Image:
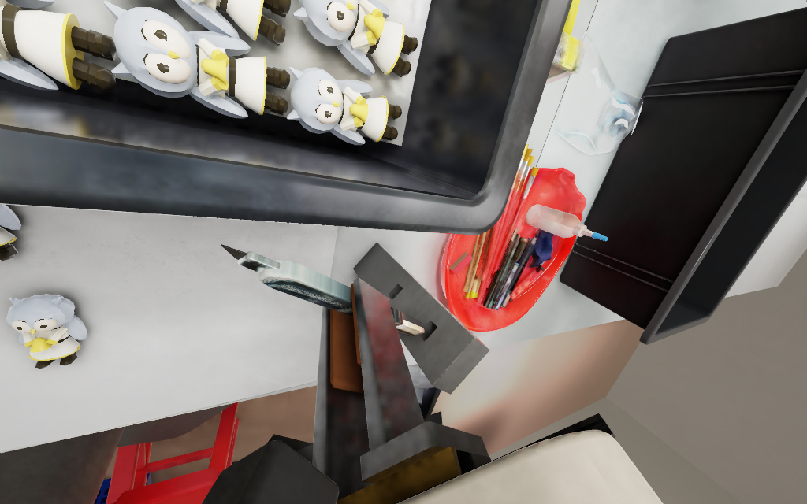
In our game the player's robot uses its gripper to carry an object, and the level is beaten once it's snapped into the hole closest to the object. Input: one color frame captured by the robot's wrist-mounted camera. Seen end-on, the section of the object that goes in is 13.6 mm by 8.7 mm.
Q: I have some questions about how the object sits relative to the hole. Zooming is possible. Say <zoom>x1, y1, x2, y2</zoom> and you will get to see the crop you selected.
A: <zoom>380, 300, 480, 400</zoom>
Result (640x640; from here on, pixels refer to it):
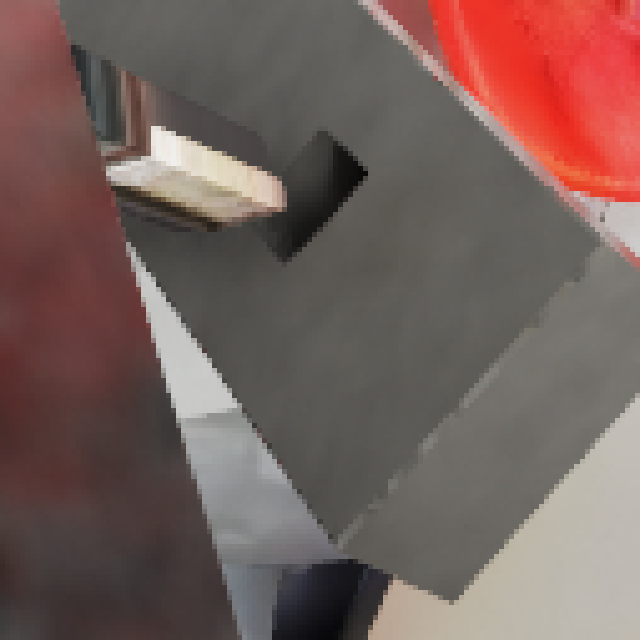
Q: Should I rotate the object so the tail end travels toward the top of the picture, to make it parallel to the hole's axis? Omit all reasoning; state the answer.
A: Yes
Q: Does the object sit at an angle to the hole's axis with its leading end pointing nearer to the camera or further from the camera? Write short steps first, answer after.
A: If it were straight, the object would be seen about 41° from end-on
It's seen about 33° from end-on
Its tail end leans 41 - 33 = 8° nearer to the camera, so its leading end points further from the camera
Answer: Further
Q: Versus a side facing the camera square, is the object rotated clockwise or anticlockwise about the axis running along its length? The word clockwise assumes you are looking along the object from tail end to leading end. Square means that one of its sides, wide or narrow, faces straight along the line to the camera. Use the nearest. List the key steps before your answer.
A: Across its leading end, its midline runs from [230, 157] to [239, 226]
Square to the camera, that would run from [247, 157] to [222, 225]
So it's rolled about 33° anticlockwise
Answer: Anticlockwise
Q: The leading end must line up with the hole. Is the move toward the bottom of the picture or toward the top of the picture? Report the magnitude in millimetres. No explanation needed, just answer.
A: 4.1 mm up
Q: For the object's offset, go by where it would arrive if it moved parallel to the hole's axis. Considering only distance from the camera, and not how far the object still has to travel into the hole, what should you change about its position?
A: Move it closer to the camera
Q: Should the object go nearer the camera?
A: Yes
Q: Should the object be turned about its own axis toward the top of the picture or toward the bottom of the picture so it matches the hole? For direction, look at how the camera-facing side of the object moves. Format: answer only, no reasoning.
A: Up
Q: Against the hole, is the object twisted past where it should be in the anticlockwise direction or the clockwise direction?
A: clockwise
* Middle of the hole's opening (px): [305, 195]
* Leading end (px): [234, 191]
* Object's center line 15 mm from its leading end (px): [167, 163]
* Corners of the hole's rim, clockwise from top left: [325, 124], [369, 174], [285, 268], [244, 215]
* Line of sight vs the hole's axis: 39 deg
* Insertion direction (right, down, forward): [0.59, 0.54, 0.60]
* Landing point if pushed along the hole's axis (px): [245, 198]
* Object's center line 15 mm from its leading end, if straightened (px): [160, 143]
